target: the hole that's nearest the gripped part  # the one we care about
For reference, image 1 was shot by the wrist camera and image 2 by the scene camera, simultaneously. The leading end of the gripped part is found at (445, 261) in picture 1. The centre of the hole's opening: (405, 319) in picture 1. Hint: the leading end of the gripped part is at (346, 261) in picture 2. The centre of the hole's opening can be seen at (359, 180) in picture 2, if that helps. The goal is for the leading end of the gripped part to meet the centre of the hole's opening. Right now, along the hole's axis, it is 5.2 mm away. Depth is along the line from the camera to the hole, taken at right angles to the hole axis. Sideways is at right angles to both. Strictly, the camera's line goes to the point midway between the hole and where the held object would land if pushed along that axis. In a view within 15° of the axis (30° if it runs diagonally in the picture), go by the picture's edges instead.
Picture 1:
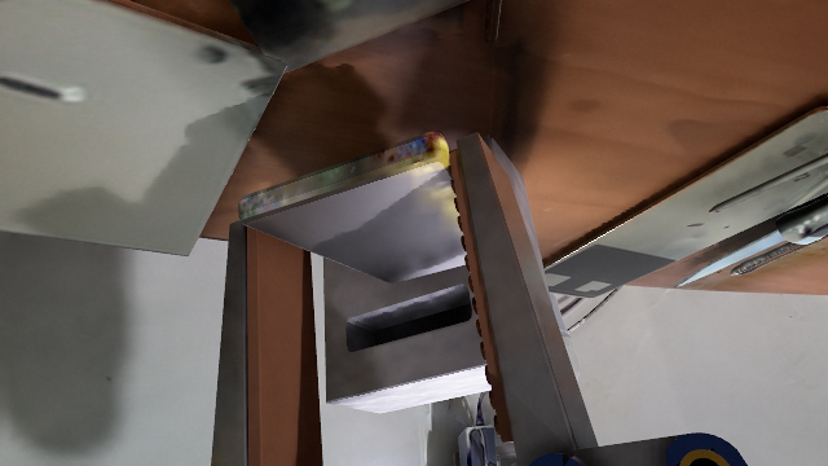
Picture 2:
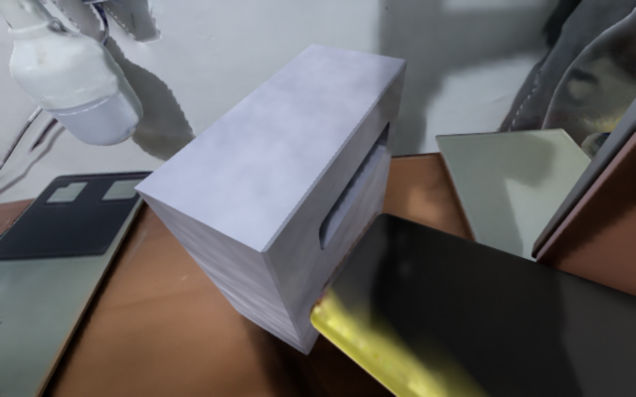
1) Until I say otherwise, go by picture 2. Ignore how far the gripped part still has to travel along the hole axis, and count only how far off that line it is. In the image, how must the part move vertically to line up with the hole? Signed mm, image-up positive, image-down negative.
+22.4 mm
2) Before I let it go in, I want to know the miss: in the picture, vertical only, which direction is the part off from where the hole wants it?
Down
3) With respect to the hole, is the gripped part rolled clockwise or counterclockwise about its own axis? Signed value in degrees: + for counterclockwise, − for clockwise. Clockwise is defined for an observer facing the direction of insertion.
0
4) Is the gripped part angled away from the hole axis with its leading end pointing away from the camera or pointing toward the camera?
away
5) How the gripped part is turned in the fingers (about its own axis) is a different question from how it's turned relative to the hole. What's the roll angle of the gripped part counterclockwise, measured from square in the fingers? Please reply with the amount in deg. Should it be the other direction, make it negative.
0
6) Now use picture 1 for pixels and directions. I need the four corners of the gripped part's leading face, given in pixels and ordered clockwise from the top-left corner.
(389, 266), (500, 235), (505, 255), (392, 285)
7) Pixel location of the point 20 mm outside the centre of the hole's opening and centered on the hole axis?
(369, 302)
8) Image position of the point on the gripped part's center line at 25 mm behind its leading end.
(412, 237)
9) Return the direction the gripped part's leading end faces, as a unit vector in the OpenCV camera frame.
[0.39, 0.30, 0.87]
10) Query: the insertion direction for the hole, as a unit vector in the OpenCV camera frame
[0.50, 0.37, 0.78]
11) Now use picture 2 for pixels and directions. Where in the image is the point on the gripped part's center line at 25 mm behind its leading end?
(437, 309)
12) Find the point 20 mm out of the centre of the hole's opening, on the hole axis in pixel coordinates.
(430, 204)
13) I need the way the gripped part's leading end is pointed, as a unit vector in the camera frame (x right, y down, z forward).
[-0.80, -0.34, 0.50]
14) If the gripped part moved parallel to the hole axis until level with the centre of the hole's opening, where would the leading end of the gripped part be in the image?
(329, 253)
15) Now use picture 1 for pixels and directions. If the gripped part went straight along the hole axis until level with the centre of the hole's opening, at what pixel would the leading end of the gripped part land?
(452, 267)
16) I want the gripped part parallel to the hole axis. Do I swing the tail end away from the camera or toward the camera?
away
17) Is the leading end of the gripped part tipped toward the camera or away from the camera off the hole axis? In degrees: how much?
9° away
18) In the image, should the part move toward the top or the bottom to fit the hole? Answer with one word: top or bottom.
bottom
